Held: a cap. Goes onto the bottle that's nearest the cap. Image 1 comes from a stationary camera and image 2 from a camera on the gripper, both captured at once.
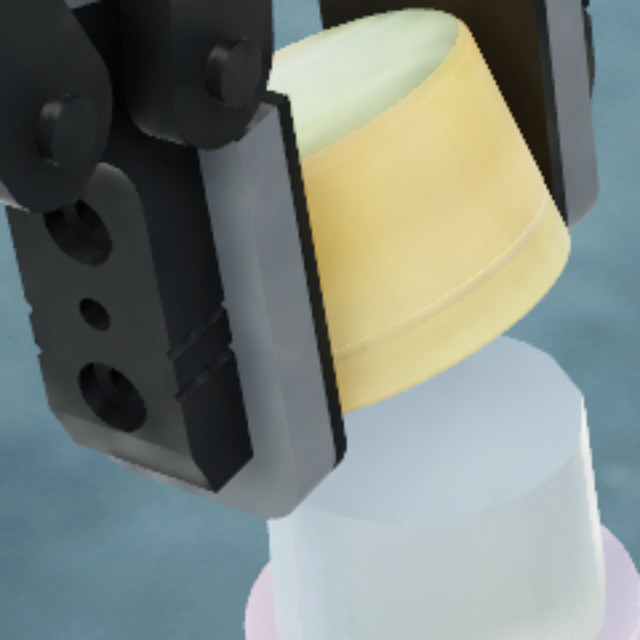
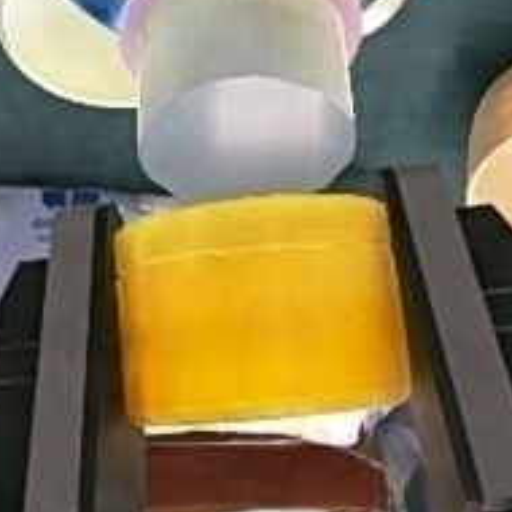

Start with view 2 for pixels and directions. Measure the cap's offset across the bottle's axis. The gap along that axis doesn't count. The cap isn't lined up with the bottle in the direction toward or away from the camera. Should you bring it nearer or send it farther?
Nearer

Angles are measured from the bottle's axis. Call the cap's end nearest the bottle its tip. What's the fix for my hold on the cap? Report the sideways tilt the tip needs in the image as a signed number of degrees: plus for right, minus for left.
2°

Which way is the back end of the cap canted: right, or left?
It's canted right.

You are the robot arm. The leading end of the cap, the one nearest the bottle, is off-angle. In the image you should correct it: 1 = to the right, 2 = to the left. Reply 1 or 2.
1

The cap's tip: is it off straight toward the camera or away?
Toward, by 23°.
